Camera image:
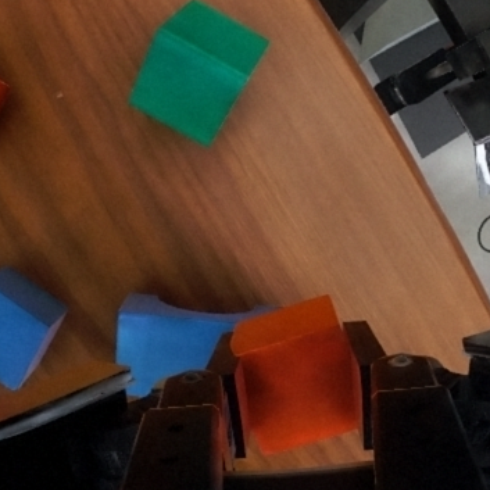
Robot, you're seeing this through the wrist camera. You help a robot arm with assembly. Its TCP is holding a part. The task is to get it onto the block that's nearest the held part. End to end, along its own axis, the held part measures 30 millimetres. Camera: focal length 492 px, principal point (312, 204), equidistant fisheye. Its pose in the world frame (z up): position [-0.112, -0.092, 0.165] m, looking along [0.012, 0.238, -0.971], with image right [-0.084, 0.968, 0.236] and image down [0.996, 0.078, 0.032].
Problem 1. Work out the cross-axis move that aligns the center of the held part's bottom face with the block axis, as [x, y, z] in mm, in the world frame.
[10.3, -25.9, 0.0]
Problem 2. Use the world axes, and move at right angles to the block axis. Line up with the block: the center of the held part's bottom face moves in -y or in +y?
-y
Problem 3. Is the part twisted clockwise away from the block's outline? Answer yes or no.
No
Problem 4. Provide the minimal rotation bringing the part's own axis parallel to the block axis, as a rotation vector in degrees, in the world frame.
[-11, -2, 0]
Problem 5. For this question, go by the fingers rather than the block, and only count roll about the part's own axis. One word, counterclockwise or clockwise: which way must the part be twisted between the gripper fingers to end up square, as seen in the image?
clockwise
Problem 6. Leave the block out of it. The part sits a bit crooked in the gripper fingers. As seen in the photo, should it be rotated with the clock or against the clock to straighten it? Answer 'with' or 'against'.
with
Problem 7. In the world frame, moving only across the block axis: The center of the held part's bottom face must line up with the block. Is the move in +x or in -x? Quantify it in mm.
10.3 mm +x
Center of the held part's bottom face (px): (297, 351)
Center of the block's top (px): (206, 362)
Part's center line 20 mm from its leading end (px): (298, 377)
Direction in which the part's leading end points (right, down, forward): [-0.04, -0.05, 1.00]
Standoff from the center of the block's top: 16.2 mm
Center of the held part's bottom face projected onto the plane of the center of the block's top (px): (286, 336)
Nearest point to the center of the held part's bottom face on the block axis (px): (208, 381)
